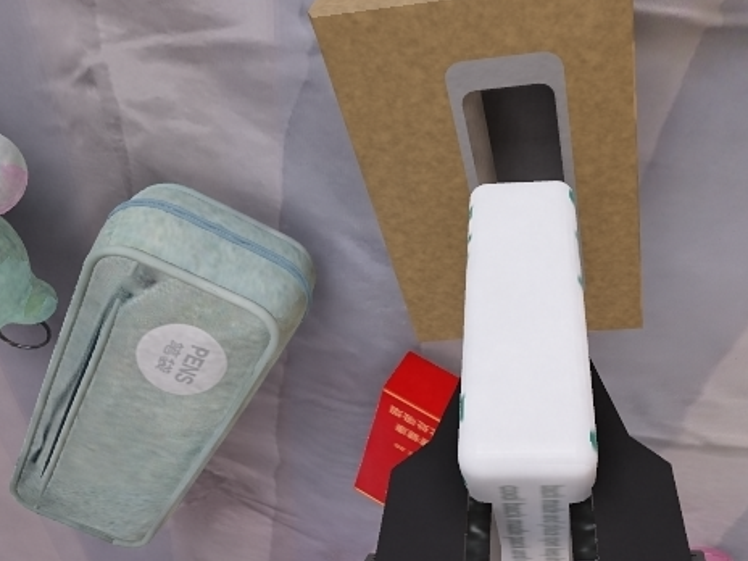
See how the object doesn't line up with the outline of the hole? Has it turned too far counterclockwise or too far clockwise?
clockwise

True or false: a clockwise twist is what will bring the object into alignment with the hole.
False

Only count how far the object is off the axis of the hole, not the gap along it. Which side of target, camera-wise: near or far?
Near.

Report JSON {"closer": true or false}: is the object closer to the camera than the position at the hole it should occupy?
{"closer": true}

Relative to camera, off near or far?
Near

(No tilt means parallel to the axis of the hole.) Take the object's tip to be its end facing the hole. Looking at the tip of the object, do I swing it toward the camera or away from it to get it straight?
Away

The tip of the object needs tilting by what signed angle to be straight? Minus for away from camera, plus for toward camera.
-9°

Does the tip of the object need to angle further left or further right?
Further right

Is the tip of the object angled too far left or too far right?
Too far left

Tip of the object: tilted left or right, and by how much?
Left by 2°

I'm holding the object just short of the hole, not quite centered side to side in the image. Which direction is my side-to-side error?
Rightward.
